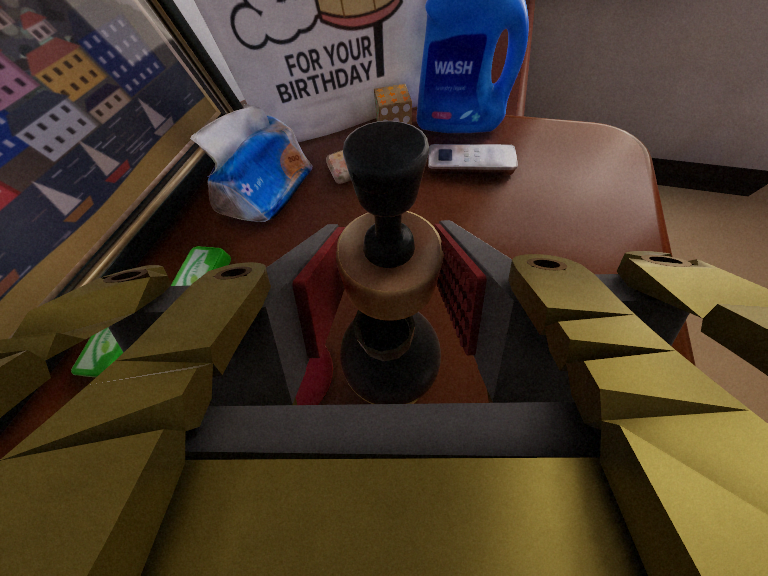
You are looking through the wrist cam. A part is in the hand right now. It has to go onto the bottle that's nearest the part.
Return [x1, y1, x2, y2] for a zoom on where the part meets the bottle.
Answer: [200, 0, 550, 350]
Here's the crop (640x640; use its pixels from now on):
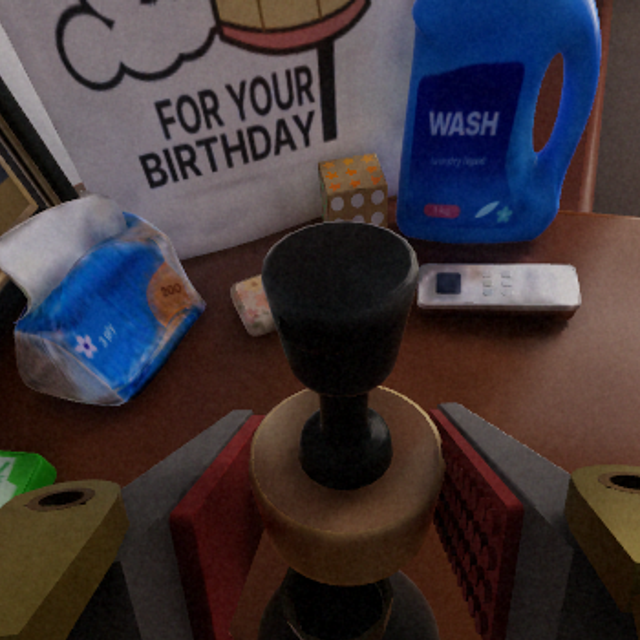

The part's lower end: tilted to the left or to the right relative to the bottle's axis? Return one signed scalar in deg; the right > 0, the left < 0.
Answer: -2

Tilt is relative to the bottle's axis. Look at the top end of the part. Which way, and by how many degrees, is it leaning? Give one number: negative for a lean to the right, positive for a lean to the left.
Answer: -2°

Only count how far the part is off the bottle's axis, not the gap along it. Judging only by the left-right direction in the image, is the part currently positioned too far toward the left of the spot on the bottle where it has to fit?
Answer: No

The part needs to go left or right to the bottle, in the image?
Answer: Left

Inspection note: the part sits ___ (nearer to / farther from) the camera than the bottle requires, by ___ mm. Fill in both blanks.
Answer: Farther from, 7.4 mm

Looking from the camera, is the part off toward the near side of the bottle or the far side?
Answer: Far side

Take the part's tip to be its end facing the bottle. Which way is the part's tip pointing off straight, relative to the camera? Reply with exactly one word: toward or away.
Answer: toward

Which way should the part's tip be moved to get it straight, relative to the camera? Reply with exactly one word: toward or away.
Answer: away

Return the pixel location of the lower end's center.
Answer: (347, 511)

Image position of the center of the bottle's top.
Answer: (335, 590)

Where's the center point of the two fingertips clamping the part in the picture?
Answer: (345, 459)

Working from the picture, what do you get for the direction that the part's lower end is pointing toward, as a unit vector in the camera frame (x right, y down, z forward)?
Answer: [0.04, 0.48, 0.87]

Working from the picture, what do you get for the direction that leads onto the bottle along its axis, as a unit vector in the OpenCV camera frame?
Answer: [0.07, 0.44, 0.89]

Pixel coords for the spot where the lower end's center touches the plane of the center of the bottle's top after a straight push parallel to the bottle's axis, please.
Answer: (352, 563)
